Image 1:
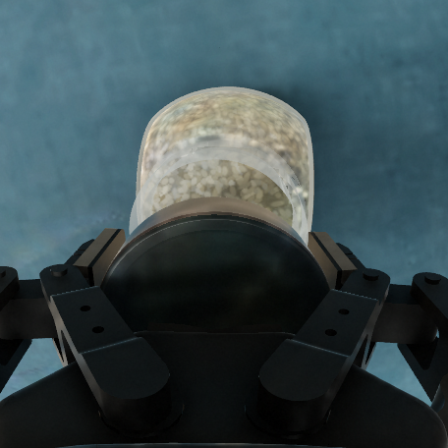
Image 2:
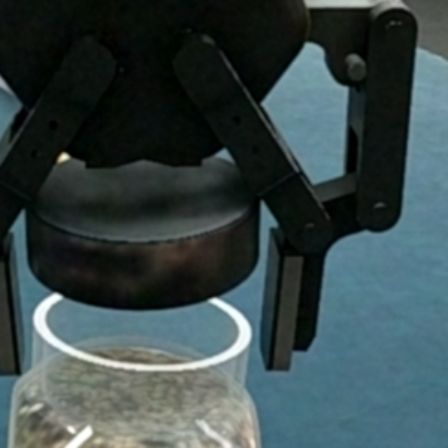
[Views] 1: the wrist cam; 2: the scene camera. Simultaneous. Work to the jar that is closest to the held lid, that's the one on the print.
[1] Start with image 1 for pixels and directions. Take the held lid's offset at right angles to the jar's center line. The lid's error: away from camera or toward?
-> Away from the camera.
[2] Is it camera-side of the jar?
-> No.
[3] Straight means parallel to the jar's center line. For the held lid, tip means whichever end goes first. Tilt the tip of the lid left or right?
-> Right
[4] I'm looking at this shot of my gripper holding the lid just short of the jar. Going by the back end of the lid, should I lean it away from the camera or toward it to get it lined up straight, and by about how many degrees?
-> Away from the camera, 7°
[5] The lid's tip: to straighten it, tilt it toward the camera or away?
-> Toward, by 7°.
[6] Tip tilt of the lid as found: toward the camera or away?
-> As found, the tip is tilted 7° away from the camera.
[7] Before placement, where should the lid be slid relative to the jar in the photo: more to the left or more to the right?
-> It should be slid more to the left.
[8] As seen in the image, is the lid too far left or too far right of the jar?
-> Too far right
